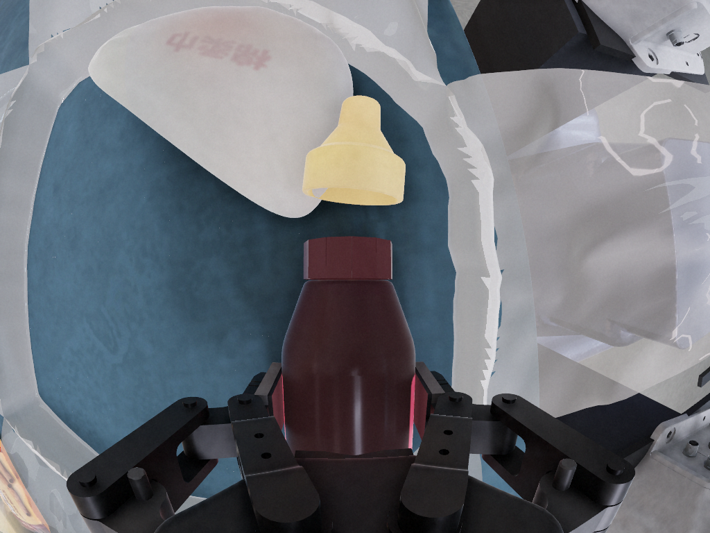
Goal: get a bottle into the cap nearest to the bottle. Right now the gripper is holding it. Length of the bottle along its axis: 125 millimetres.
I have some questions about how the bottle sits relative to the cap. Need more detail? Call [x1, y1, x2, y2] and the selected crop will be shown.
[150, 120, 550, 520]
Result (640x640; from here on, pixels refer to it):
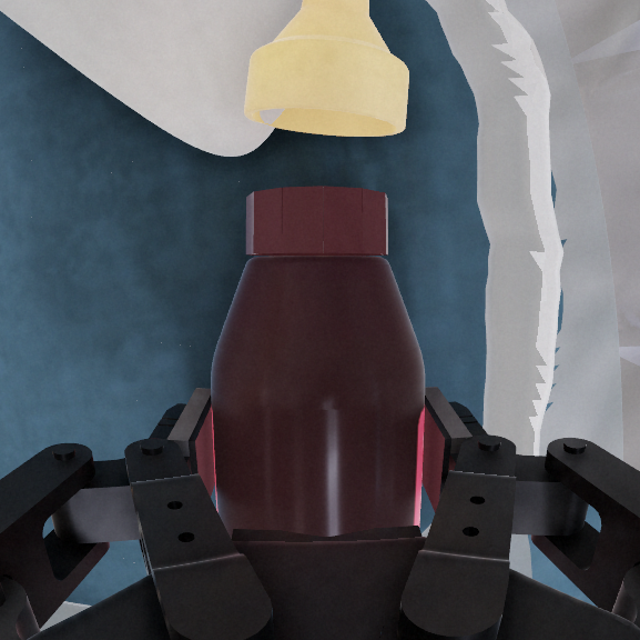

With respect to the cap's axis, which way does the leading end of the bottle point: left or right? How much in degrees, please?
Left, 5.2°

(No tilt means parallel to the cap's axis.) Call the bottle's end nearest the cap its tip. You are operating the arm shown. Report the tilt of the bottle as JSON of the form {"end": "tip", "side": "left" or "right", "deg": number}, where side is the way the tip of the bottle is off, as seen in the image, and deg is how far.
{"end": "tip", "side": "left", "deg": 5.2}

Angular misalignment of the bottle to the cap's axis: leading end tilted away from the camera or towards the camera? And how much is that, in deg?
Away, 6.4°

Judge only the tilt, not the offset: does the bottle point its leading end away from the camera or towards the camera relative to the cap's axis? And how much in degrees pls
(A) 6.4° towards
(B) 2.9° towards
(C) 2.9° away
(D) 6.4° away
D

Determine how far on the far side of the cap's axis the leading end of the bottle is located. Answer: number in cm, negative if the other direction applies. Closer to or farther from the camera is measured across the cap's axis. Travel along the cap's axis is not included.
-0.1
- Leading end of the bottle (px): [317, 197]
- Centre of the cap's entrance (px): [324, 123]
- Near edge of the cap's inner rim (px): [325, 109]
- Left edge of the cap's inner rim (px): [251, 117]
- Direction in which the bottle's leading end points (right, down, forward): [0.00, -1.00, 0.07]
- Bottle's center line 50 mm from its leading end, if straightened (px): [301, 380]
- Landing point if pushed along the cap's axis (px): [324, 123]
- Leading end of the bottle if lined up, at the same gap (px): [317, 197]
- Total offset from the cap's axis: 0.1 cm
